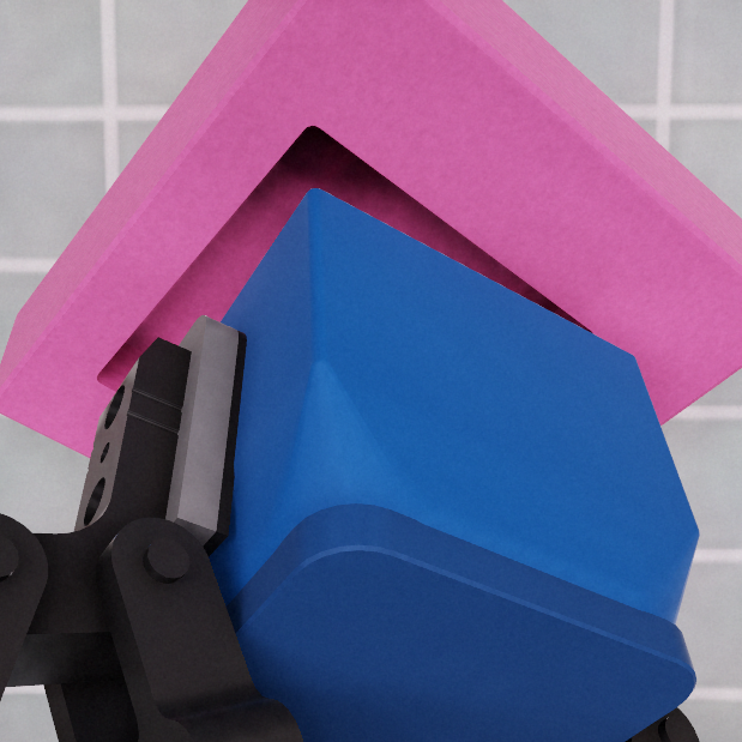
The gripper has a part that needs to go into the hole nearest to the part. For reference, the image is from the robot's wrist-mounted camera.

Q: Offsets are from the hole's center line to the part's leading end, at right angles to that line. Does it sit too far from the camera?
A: No.

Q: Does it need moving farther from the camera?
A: Yes.

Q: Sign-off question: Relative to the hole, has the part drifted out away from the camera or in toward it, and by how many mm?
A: In toward the camera, 4 mm

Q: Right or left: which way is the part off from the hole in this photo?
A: It's off to the right.

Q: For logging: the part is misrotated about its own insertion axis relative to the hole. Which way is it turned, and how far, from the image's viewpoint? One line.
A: counterclockwise 7.2 degrees

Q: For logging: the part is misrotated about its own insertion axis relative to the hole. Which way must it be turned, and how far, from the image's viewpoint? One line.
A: clockwise 7.2 degrees
